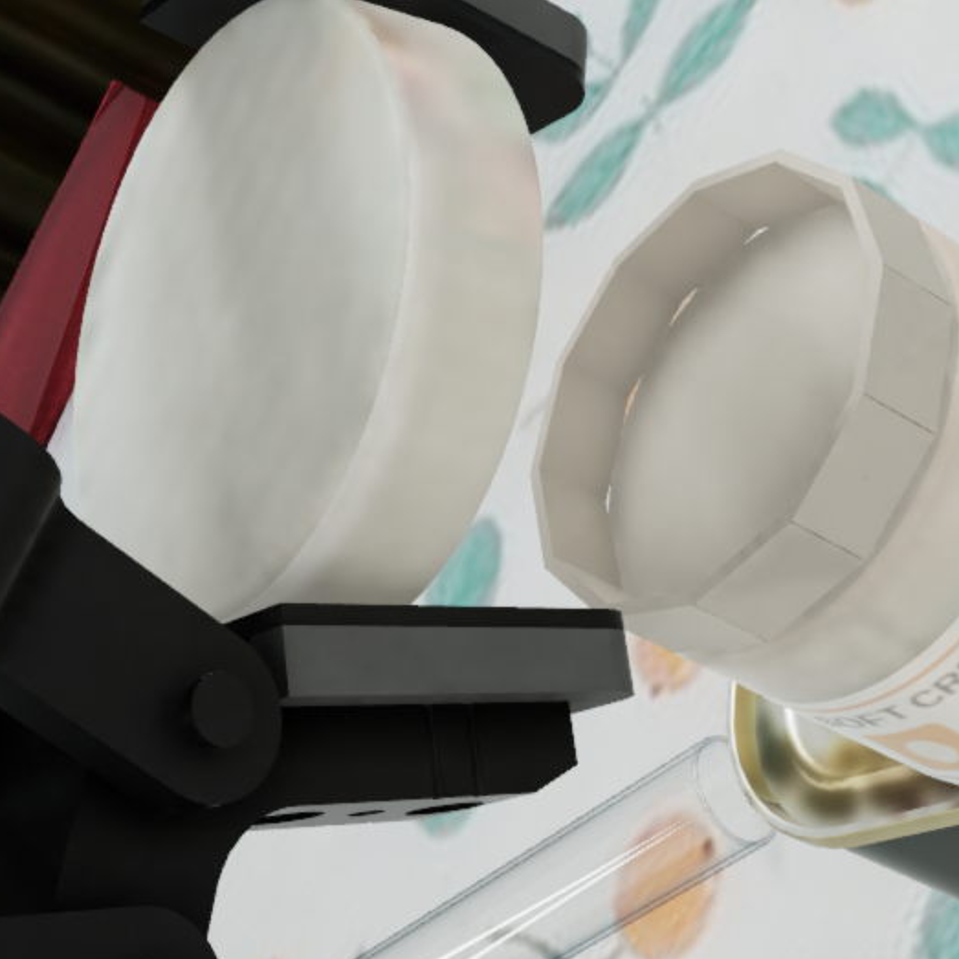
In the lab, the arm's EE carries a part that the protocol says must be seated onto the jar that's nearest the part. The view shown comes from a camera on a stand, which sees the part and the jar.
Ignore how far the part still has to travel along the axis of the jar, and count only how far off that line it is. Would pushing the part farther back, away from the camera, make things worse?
No
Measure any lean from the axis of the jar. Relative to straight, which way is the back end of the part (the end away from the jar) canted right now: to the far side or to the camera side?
Camera side
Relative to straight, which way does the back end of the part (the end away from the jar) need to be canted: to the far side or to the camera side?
Far side
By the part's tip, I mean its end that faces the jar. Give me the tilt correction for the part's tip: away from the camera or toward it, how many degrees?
Toward the camera, 6.5°
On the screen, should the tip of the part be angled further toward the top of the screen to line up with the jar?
No
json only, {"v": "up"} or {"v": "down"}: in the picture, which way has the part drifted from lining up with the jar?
{"v": "down"}
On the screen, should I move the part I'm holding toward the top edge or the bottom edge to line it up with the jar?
top
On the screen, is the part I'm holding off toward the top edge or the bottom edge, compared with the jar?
bottom
